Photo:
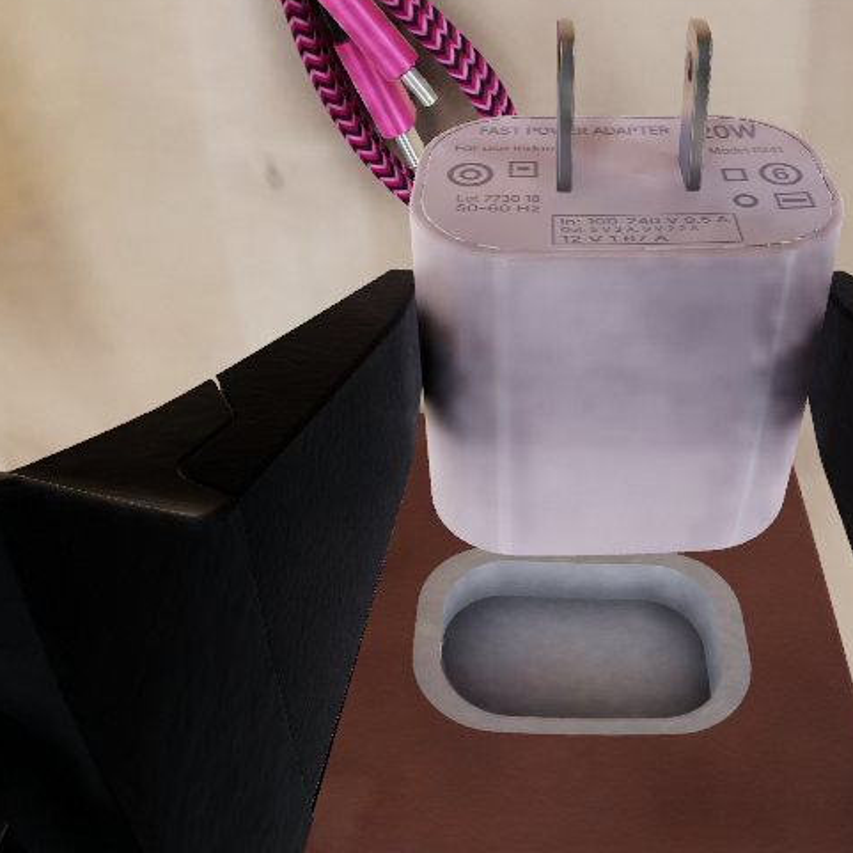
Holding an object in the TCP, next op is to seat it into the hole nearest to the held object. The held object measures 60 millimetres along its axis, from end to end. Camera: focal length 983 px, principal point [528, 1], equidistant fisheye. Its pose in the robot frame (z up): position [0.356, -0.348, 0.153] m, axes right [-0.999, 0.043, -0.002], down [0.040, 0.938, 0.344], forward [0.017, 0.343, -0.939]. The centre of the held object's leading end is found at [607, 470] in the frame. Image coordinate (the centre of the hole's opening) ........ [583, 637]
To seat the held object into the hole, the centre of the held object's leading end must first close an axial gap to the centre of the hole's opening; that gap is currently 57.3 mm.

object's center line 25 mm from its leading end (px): [618, 316]
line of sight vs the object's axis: 43 deg
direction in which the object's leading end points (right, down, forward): [0.00, 0.94, 0.34]
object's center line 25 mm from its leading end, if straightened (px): [636, 317]
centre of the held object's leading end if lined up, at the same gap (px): [633, 408]
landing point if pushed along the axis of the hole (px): [560, 692]
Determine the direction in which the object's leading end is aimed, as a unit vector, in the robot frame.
[0.04, 1.00, 0.00]
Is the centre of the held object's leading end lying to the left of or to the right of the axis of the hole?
left
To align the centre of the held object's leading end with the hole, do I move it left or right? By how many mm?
1.6 mm right
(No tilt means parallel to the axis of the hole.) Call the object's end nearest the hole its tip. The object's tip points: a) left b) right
b
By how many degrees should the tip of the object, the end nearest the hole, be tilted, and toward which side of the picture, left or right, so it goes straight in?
5° to the left
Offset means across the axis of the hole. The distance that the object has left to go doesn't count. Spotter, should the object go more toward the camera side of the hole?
No
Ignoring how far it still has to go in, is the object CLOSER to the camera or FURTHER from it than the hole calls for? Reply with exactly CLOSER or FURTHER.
CLOSER
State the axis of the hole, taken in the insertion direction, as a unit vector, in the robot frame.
[0.12, 0.99, 0.00]
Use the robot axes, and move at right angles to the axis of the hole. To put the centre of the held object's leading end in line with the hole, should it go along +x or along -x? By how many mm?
4.1 mm -x
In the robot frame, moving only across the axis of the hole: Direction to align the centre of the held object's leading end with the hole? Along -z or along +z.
-z
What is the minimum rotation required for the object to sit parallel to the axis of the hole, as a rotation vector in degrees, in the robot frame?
[0, 0, -5]
